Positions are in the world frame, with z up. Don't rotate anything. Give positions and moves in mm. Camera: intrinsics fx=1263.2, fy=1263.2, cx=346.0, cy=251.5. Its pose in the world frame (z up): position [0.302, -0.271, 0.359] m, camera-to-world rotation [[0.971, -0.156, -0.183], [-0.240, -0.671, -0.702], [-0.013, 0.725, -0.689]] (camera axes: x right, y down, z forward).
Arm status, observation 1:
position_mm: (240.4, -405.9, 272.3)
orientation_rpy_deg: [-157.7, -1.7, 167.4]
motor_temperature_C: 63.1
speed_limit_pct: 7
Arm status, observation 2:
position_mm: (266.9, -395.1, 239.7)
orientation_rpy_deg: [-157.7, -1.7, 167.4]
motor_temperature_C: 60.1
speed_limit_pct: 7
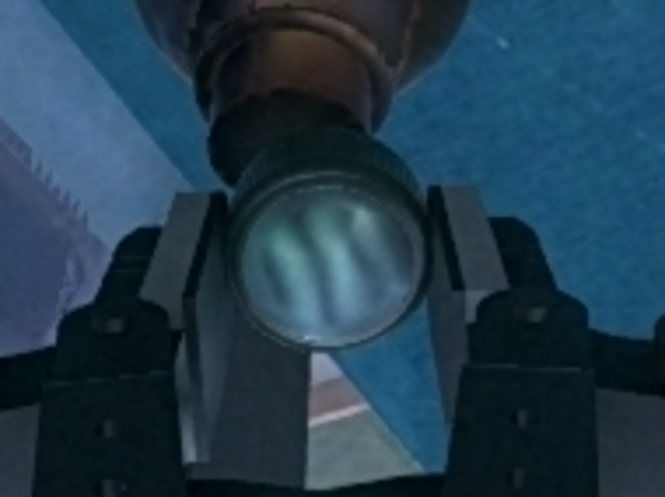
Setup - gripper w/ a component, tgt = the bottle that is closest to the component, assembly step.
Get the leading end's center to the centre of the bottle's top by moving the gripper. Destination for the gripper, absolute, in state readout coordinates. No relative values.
(260.9, -393.2, 225.7)
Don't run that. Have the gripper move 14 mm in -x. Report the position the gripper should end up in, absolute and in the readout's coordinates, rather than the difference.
(252.9, -395.1, 239.7)
